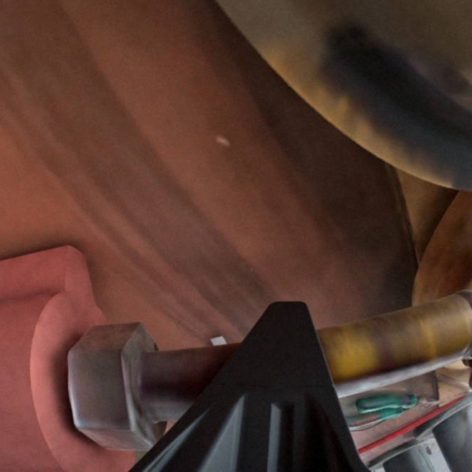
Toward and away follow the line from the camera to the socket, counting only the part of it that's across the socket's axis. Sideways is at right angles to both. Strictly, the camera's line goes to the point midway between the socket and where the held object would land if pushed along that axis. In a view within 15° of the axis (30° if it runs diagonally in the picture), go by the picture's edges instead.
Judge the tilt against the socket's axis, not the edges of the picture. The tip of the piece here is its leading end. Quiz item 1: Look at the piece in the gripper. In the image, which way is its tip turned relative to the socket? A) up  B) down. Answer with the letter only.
A
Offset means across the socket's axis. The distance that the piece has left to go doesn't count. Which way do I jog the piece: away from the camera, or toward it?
away
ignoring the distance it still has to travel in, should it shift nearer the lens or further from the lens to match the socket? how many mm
further from the lens, 11 mm
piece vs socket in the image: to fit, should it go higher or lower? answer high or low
low
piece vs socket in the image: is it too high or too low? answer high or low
high
